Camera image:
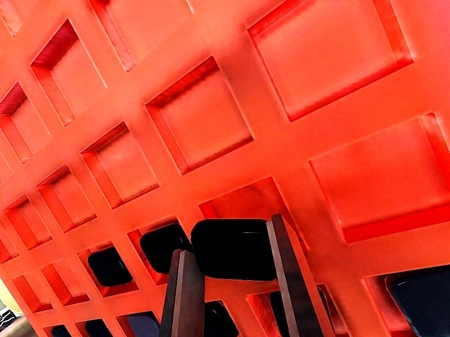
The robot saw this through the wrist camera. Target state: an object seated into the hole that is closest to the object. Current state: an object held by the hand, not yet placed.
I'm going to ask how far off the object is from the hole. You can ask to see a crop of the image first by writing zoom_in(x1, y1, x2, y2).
zoom_in(150, 140, 340, 330)
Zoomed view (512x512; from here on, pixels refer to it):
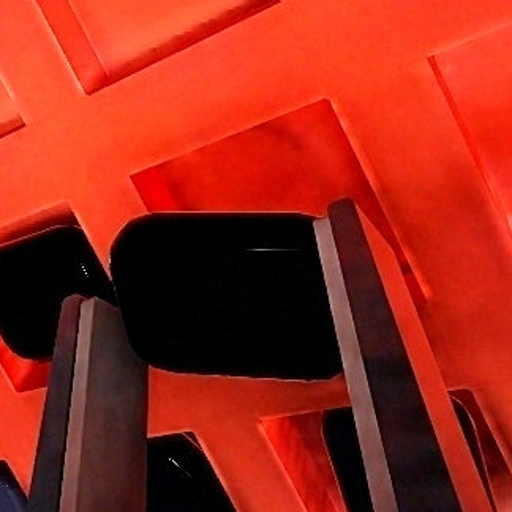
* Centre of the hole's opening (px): [268, 235]
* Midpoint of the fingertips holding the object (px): [220, 277]
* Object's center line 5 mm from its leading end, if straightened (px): [228, 293]
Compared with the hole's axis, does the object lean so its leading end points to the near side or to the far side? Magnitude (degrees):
Near side, 7°
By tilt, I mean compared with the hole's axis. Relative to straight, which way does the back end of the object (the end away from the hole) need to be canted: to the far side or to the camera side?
Camera side
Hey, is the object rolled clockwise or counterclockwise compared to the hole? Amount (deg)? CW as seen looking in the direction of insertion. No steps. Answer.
Clockwise, 24°
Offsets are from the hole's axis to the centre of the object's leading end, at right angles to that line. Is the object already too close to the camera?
Yes
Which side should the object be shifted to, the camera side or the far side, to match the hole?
The far side, 2.0 mm.
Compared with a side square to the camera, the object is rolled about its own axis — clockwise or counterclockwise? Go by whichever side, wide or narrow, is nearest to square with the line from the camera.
Counterclockwise
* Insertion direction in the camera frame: [0.32, -0.26, 0.91]
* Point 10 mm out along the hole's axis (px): [258, 260]
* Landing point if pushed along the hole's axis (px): [261, 223]
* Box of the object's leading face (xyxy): [124, 206, 350, 342]
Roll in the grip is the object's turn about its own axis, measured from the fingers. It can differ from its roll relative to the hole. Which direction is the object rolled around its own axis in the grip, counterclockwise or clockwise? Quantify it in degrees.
Clockwise, 24°
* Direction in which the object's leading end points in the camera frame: [0.16, -0.44, 0.88]
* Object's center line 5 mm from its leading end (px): [233, 298]
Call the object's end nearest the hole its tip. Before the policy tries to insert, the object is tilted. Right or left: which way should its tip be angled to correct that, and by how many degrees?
Right, 12 degrees
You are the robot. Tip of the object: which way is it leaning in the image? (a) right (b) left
b
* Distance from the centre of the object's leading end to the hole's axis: 0.0032 m
